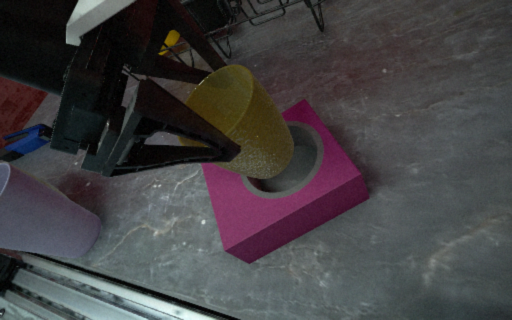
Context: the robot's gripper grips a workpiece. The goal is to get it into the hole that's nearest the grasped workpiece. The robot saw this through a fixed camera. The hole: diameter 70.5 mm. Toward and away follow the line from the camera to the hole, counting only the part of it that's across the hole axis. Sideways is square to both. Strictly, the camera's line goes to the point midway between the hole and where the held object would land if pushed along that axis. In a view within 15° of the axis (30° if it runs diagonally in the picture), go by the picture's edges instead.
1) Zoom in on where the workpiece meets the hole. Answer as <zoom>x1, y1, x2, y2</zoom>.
<zoom>160, 50, 340, 230</zoom>
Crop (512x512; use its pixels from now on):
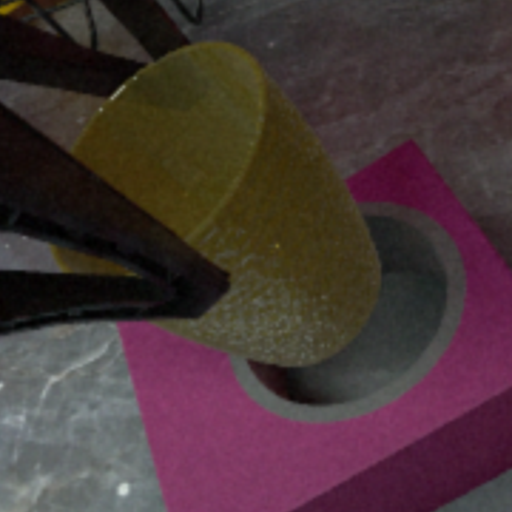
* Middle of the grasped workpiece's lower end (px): x=313, y=296
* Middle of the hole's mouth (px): x=339, y=304
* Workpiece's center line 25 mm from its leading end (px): x=269, y=259
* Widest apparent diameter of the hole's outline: 222 px
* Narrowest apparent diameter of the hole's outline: 172 px
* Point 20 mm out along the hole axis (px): x=314, y=270
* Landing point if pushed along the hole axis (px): x=317, y=302
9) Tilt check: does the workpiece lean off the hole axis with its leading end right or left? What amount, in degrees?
Right, 9°
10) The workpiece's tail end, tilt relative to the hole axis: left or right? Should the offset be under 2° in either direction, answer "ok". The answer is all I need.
Left
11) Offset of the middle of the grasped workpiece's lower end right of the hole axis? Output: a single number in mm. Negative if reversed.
-5.0
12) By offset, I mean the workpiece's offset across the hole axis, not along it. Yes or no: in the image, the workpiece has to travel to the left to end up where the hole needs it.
No
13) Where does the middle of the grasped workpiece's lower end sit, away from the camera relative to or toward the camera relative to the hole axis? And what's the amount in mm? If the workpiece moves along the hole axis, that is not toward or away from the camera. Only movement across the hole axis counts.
Away, 6.3 mm
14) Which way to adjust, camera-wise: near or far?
Near.
